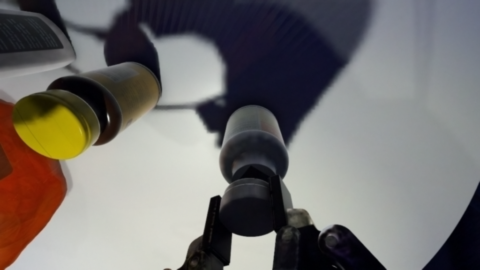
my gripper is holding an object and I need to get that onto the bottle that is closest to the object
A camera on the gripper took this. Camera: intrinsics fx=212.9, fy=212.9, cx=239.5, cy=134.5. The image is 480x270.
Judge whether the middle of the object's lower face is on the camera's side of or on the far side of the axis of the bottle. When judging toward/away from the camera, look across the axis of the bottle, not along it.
Far side

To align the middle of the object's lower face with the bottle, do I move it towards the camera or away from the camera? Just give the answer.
Towards

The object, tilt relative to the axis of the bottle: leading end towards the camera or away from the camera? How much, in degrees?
7° towards

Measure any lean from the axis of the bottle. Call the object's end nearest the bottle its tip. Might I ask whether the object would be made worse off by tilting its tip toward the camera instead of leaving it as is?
Yes

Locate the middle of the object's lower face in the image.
(250, 197)

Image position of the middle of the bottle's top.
(254, 183)

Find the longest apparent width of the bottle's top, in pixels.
46

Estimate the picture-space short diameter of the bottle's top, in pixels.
37

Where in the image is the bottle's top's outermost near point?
(254, 163)

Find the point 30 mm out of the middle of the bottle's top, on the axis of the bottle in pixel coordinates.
(255, 216)

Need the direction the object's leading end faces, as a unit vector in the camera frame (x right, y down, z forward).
[0.04, -0.54, 0.84]

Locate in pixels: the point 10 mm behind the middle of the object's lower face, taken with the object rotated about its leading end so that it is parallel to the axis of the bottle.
(250, 208)

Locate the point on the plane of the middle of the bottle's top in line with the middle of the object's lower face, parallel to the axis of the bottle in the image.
(250, 192)

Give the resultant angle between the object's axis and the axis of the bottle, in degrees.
7
